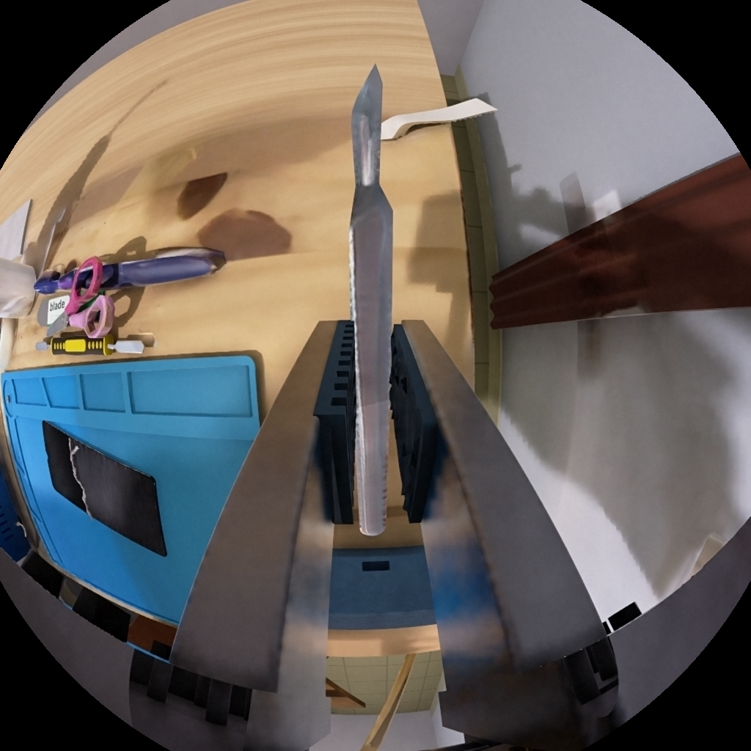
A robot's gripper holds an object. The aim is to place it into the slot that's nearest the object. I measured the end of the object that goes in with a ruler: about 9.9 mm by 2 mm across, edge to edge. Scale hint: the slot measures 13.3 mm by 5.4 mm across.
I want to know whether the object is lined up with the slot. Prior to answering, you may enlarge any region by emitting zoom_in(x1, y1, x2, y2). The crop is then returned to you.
zoom_in(300, 440, 450, 590)
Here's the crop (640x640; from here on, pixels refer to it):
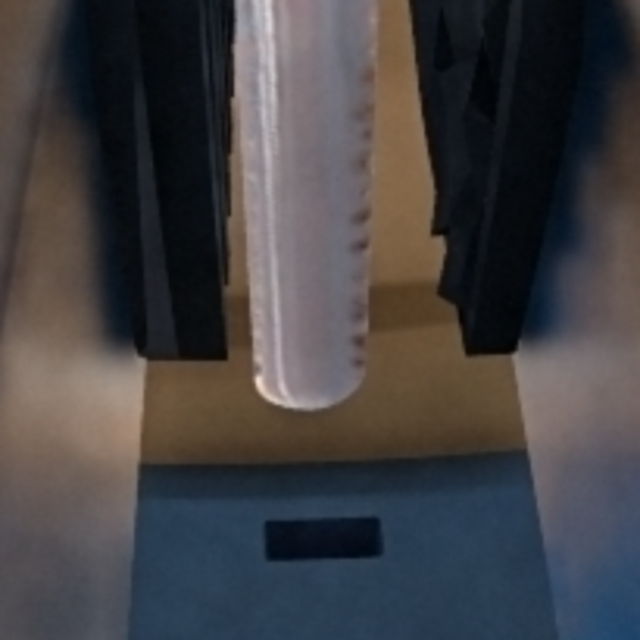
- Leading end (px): (306, 402)
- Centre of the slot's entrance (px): (322, 538)
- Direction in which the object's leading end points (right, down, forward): [0.00, 0.92, 0.39]
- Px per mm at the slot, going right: 9.0
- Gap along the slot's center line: 32 mm
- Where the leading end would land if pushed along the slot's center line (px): (309, 551)
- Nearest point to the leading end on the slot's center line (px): (322, 388)
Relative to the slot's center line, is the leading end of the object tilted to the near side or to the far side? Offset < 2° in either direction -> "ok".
Near side
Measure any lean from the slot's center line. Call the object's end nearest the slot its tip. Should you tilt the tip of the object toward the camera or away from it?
away
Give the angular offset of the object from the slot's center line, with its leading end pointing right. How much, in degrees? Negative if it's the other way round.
0
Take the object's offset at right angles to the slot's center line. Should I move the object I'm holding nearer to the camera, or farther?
I should move it farther.
